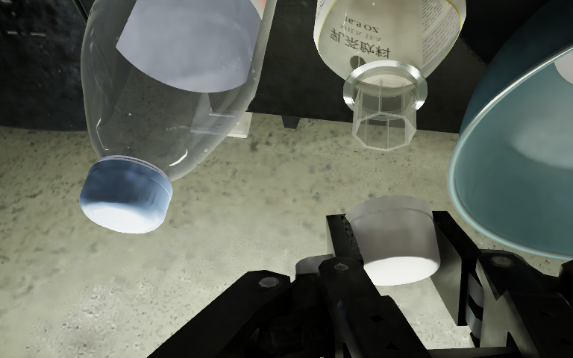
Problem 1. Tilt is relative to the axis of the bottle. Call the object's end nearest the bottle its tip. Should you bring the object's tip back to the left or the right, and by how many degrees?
The right, 9°
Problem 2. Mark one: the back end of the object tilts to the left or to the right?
right
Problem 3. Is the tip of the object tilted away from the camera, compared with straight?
No
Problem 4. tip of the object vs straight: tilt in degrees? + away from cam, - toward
-2°
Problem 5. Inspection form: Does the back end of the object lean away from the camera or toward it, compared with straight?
The back end leans 2° away from the camera.
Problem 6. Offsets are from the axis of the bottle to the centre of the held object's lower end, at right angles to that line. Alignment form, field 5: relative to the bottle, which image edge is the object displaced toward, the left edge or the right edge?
Right edge
